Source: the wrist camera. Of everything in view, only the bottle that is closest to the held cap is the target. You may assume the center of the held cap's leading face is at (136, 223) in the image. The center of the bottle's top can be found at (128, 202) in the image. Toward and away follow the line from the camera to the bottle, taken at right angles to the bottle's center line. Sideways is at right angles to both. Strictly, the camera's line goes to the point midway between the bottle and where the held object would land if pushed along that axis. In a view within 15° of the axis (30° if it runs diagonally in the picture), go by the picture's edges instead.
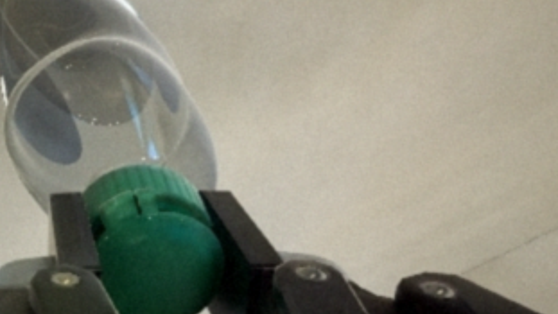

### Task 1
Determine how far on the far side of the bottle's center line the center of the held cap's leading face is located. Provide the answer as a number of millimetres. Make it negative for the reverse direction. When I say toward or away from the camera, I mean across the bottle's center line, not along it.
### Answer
-5
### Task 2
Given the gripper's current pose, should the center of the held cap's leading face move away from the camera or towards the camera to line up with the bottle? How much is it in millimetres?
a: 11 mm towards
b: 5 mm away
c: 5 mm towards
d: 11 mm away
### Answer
b
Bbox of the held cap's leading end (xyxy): [69, 163, 203, 277]
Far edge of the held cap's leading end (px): (153, 274)
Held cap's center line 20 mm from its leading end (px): (154, 275)
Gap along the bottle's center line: 18 mm
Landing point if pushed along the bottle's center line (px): (123, 185)
